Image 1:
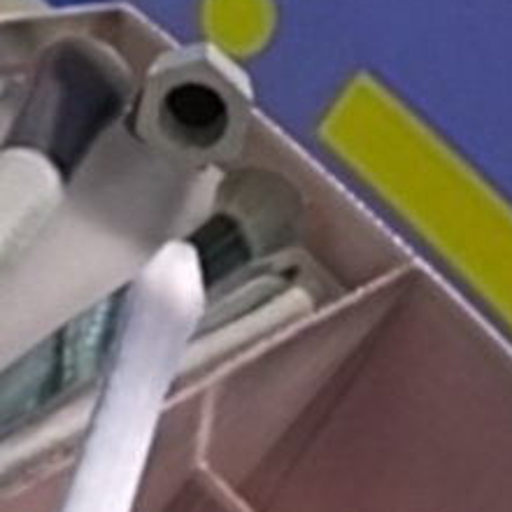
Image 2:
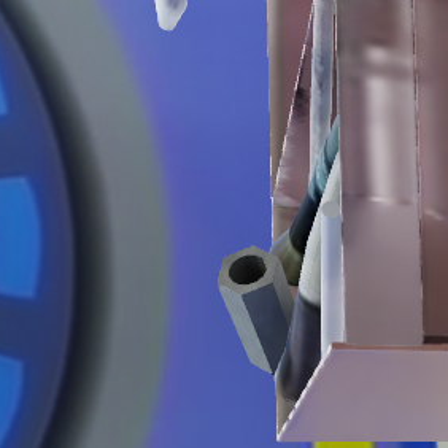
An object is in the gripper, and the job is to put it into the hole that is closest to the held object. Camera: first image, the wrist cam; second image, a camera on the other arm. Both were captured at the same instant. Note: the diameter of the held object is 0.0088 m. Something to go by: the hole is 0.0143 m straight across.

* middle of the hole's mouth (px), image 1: (193, 116)
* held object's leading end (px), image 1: (179, 253)
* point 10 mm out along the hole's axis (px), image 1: (191, 123)
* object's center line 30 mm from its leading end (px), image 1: (116, 441)
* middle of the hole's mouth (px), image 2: (247, 269)
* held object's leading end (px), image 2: (166, 26)
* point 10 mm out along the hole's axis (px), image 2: (240, 249)
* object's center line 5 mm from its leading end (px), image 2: (168, 9)
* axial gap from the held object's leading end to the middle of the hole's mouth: 0.0946 m
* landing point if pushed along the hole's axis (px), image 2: (254, 263)
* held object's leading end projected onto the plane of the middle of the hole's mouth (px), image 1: (196, 132)
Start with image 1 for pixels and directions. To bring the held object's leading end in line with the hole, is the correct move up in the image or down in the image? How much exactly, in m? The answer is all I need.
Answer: up, 0.0033 m
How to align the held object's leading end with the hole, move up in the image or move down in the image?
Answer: up
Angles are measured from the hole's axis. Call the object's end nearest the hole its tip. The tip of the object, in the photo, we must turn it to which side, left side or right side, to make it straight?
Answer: left
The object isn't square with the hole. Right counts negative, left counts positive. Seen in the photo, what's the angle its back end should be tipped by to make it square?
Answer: -9°
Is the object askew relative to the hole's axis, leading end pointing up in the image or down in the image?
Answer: up
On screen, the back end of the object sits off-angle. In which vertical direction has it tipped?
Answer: Down
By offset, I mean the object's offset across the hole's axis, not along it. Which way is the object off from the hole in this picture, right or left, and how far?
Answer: Right, 0.9 mm
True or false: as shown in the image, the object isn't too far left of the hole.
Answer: True
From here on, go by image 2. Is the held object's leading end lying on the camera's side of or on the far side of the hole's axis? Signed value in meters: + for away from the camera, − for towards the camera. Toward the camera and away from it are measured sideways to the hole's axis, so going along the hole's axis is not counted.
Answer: 0.0017
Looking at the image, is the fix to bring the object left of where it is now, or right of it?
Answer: The fix is to bring it left.
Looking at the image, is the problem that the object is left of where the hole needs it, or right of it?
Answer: It's right of it.
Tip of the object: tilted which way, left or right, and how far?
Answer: 28° to the left
